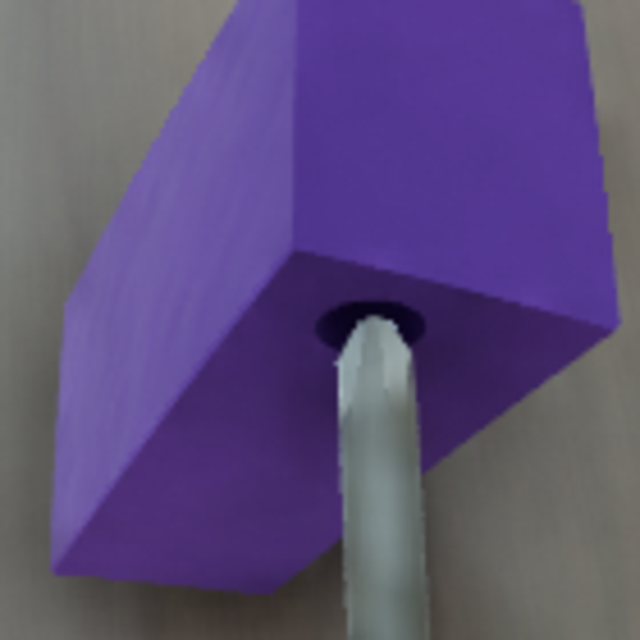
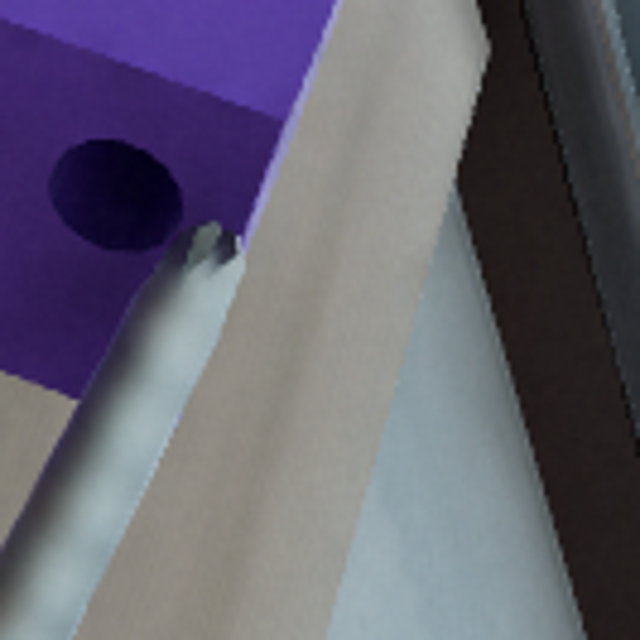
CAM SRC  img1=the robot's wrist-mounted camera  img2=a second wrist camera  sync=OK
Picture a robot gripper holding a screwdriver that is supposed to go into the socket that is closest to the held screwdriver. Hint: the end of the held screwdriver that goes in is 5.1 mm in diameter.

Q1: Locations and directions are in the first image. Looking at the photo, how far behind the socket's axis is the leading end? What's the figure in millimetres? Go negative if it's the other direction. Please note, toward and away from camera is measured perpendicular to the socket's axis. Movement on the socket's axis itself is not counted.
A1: -7.3

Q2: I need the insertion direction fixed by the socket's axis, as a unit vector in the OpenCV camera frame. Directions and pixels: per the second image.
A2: [0.35, -0.60, 0.72]

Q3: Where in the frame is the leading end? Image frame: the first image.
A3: (374, 319)

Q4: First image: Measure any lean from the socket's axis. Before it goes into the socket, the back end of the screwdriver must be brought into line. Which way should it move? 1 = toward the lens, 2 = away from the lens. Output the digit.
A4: 1

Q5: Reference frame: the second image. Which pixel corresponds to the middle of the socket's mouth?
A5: (115, 196)

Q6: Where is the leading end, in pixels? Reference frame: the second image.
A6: (219, 232)

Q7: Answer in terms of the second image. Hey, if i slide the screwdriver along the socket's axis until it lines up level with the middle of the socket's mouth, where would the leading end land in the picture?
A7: (234, 197)

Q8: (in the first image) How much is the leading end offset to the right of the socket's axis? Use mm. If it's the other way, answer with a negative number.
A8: 0.3

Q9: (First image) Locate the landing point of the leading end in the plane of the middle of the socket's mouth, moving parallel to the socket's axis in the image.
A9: (373, 277)

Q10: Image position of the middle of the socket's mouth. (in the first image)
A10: (370, 328)

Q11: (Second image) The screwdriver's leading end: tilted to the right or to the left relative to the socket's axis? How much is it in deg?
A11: 3 degrees right
